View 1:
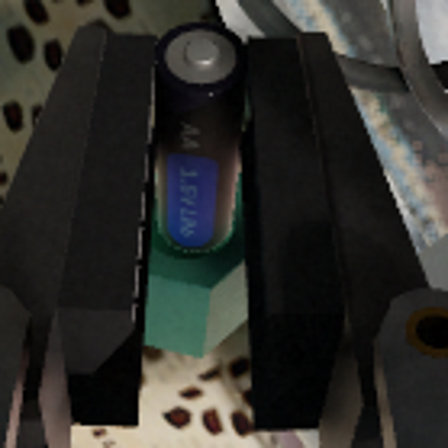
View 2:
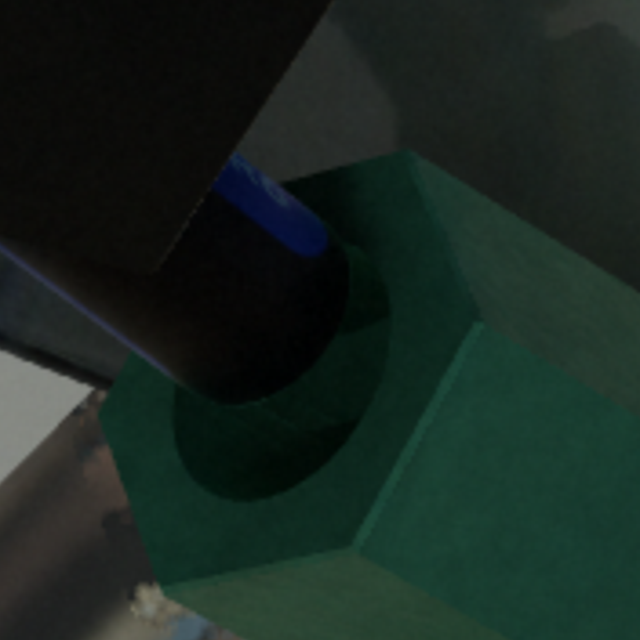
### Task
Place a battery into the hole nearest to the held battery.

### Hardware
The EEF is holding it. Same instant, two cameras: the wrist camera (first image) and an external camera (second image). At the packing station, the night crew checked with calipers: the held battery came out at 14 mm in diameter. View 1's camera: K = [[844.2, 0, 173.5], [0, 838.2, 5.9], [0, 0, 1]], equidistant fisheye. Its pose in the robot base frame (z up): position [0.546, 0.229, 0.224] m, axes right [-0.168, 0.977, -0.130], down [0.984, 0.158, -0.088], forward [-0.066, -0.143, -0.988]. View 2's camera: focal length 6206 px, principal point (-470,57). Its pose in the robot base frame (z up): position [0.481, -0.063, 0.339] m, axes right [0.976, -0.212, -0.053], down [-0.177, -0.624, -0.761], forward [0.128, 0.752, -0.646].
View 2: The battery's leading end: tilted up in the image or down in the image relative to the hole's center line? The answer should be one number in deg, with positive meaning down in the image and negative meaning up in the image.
5

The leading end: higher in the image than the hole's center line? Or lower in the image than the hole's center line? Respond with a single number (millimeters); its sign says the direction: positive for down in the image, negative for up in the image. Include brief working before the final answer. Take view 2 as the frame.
Leading end at (267,314), hole at (280,368)
Gap along the axis ≈ 2.5 mm
Pushed straight in, it lands at (293,329)
Its miss has a component of 40.2 px up in the image
Scale that way ≈ 15.45 px/mm
Offset = 40.2 / 15.45 = 2.6 mm
So: -2.6
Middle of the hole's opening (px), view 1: (186,219)
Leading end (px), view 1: (194,221)
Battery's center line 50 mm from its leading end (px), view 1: (201,50)
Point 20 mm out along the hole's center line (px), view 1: (190,154)
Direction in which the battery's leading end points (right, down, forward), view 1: [0.00, 0.69, 0.72]
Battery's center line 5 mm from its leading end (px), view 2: (221,279)
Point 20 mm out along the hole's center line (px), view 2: (69,245)
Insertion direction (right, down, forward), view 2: [0.73, 0.41, 0.55]
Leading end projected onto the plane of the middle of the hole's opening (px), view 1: (194,229)
